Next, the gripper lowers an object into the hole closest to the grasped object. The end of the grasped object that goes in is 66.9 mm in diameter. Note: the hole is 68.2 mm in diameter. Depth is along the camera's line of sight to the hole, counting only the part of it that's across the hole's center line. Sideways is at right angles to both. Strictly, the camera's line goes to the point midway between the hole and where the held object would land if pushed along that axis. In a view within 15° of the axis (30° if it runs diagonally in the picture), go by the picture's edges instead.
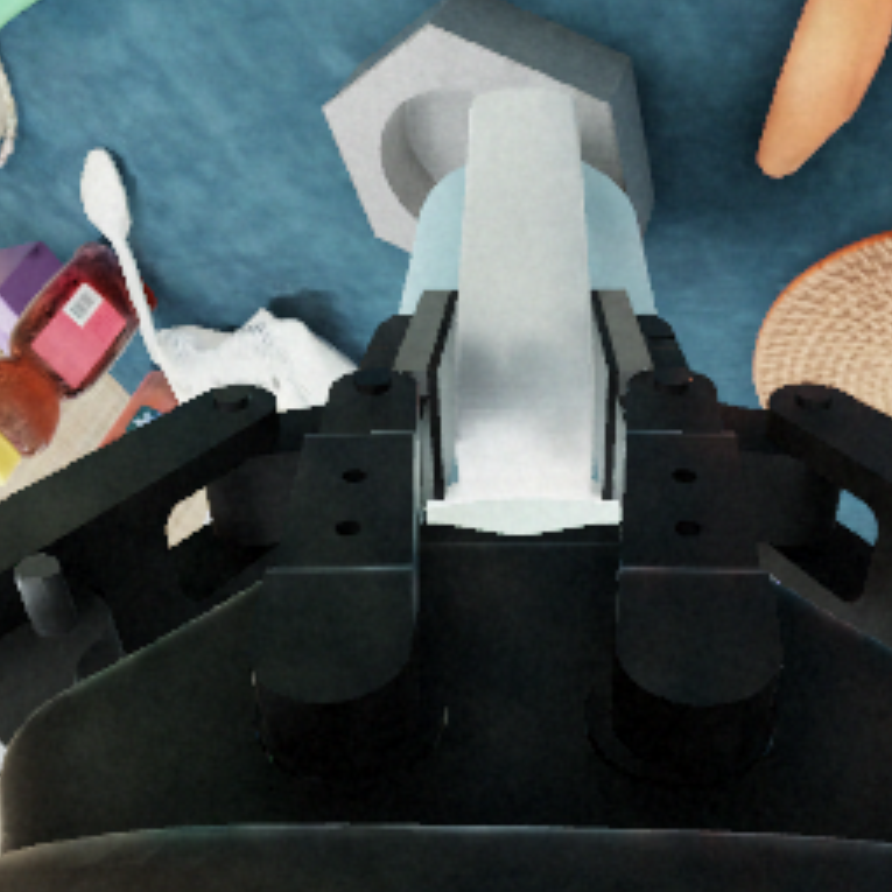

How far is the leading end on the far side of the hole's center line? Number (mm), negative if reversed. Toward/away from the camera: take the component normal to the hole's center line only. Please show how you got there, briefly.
Leading end at x=527, y=226, hole at x=476, y=179
Gap along the axis ≈ 15.4 mm
Pushed straight in, it lands at x=543, y=194
Its miss has a component of 18.7 px closer to the camera
Scale that way ≈ 2.26 px/mm
Offset = 18.7 / 2.26 = 8.3 mm
Final answer: -8.3

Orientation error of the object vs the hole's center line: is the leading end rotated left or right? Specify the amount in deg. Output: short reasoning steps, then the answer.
Leading end at x=527, y=226
50 mm back along its center line: x=527, y=368
If it were straight, that would be at x=466, y=353
The difference has a component of 61.2 px right
At about 3.83 px/mm, that's 61.2 / 3.83 = 16.0 mm
Its back end leans asin(16.0 / 50) = 19° that way, so its leading end points left
Final answer: 19 degrees left

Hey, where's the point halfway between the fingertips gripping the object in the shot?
x=524, y=354

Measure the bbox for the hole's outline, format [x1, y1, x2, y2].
[379, 88, 580, 258]

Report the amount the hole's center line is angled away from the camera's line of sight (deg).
46
